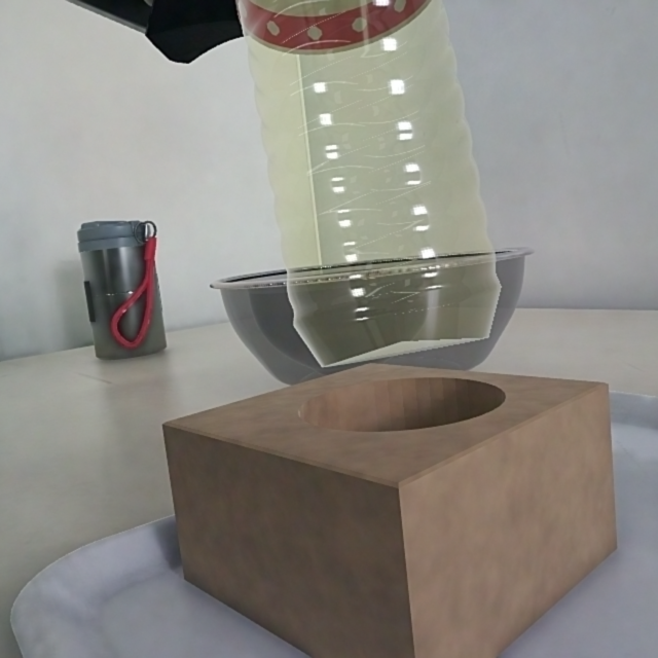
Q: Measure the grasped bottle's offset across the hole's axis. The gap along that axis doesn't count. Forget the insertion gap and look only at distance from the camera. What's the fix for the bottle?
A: Move it away from the camera.

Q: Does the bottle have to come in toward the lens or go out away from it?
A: out

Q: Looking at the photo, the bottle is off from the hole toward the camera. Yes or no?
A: Yes

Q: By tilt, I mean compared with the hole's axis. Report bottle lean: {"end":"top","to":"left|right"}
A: {"end":"top","to":"left"}

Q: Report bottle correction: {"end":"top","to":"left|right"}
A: {"end":"top","to":"right"}

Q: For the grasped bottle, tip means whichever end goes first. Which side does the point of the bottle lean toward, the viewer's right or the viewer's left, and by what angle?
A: The viewer's right, 5°

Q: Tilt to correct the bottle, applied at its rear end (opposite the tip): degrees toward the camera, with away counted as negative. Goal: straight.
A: 11°

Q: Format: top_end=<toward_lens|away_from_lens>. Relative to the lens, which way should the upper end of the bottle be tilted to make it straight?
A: top_end=toward_lens

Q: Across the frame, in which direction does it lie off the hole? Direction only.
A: right

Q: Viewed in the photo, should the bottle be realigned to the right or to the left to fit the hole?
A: Left
